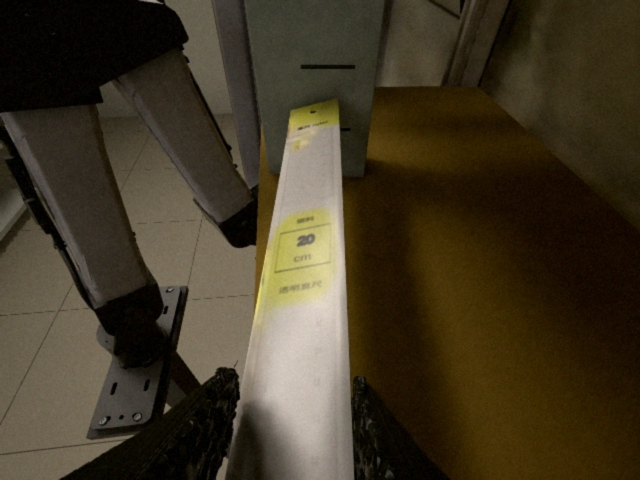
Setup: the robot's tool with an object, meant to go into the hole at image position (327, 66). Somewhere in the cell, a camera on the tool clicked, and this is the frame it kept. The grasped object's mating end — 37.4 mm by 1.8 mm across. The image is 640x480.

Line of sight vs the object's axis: 23.7°
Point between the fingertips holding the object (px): x=294, y=390
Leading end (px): x=314, y=105
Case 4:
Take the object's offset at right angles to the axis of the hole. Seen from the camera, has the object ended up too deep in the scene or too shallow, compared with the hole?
Too deep
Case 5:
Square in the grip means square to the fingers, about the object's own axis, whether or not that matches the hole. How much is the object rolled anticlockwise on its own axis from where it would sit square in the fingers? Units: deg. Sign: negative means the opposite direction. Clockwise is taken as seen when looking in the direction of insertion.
19.1
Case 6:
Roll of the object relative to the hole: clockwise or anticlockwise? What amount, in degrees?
Anticlockwise, 15.1°
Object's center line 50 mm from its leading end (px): x=311, y=138
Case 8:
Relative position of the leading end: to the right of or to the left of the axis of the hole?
Left
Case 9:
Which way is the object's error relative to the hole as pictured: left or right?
Left
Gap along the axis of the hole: 2.5 mm
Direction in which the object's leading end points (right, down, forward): [0.02, -0.73, 0.68]
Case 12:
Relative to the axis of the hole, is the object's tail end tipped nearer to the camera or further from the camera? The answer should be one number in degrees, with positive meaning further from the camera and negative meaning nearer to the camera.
0.4
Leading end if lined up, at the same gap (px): x=327, y=67
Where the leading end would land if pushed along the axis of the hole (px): x=314, y=103
